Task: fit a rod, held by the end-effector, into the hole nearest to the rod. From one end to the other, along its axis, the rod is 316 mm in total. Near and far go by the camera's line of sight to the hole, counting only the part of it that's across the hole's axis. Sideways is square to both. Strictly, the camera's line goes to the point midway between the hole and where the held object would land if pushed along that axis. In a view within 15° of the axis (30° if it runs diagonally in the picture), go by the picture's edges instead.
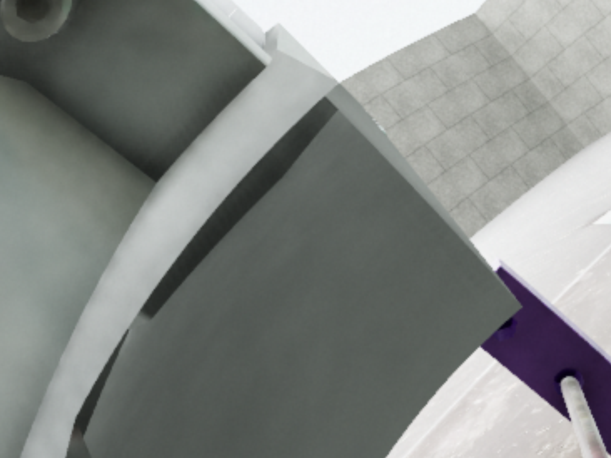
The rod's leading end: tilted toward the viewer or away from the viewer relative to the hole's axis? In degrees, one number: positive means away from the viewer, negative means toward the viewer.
-3.6
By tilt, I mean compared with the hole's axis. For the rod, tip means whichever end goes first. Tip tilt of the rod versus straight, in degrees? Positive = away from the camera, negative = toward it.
-3.6°
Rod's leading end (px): (568, 382)
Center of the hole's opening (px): (568, 383)
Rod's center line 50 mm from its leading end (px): (590, 436)
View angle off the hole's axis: 19.3 degrees
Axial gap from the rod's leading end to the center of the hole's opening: 0.6 mm
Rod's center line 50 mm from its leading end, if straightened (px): (589, 427)
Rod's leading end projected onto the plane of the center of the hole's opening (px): (568, 382)
